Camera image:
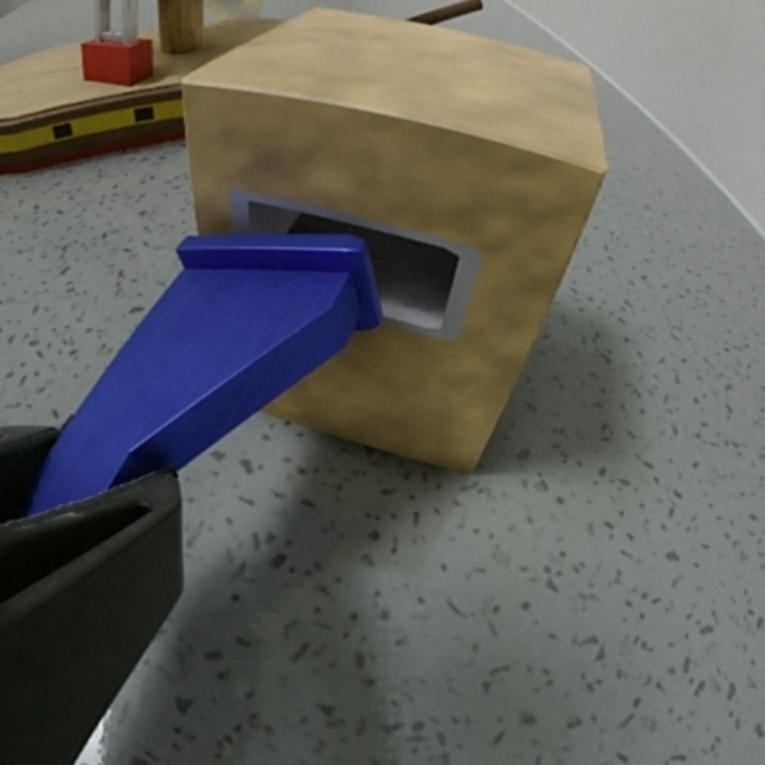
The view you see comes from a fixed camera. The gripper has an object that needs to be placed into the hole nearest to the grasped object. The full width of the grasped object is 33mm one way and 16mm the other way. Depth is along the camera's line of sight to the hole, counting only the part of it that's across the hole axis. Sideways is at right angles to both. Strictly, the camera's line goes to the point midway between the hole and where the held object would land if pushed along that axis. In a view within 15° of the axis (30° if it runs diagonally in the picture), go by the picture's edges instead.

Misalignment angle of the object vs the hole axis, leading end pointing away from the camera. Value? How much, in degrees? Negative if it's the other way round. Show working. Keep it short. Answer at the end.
If it were straight, the object would be seen about 46° from end-on
It's seen about 48° from end-on
Its tail end leans 48 - 46 = 2° farther from the camera, so its leading end points closer to the camera
=> -2

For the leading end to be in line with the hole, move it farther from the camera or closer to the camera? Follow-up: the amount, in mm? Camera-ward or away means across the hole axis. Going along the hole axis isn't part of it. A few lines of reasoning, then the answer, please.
Leading end at (282, 273), hole at (346, 266)
Gap along the axis ≈ 2.3 mm
Pushed straight in, it lands at (287, 265)
Its miss has a component of 28.7 px farther from the camera
Scale that way ≈ 4.48 px/mm
Offset = 28.7 / 4.48 = 6.4 mm
=> 6.4 mm closer

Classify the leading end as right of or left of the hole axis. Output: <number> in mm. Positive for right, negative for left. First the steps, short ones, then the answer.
Leading end at (282, 273), hole at (346, 266)
Gap along the axis ≈ 2.3 mm
Pushed straight in, it lands at (287, 265)
Its miss has a component of 50.6 px left
Scale that way ≈ 6.14 px/mm
Offset = 50.6 / 6.14 = 8.2 mm
=> -8.2

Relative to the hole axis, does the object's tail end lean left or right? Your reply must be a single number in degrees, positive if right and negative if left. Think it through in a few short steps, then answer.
Leading end at (282, 273)
30 mm back along its center line: (191, 418)
If it were straight, that would be at (192, 417)
The difference has a component of 0.7 px left
At about 7.64 px/mm, that's 0.7 / 7.64 = 0.1 mm
Its tail end leans asin(0.1 / 30) = 0° that way
=> 0

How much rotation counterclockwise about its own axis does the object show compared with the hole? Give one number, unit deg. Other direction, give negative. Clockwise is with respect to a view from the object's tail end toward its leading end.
16

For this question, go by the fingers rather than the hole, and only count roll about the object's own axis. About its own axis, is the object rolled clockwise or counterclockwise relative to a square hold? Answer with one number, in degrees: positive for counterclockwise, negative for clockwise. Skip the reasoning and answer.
7
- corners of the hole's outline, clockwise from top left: (247, 200), (460, 252), (439, 331), (252, 280)
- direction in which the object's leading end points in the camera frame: [0.26, -0.72, 0.64]
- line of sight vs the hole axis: 42 deg
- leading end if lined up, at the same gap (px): (341, 275)
